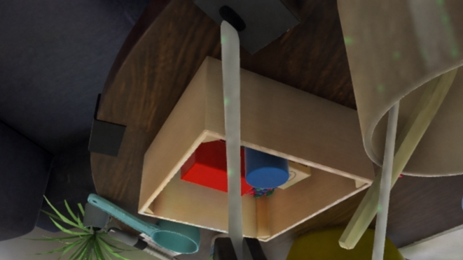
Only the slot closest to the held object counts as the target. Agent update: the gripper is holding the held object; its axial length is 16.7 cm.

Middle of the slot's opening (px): [232, 18]
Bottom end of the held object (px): [229, 27]
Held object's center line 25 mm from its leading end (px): [230, 62]
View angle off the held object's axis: 43.3 deg
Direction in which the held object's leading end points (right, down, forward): [0.04, -0.92, 0.39]
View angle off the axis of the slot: 38.3 deg
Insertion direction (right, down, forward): [0.07, -0.89, 0.45]
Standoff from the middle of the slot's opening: 3.6 mm
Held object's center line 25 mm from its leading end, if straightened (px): [229, 60]
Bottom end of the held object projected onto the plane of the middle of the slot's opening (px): [229, 22]
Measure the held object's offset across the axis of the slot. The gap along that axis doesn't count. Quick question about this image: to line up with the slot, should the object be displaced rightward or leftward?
It should be displaced rightward.
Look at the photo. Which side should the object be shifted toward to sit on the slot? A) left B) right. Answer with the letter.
B
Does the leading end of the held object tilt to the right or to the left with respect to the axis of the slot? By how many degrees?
1.0 deg left
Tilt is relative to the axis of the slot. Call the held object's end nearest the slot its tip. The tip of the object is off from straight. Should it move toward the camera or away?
away
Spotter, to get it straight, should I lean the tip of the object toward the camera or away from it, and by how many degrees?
Away from the camera, 4.0°
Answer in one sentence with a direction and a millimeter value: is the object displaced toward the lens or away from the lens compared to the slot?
It is displaced 2.2 mm away from the lens.
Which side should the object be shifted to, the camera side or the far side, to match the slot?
The camera side, 2.2 mm.
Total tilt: 4.1 deg
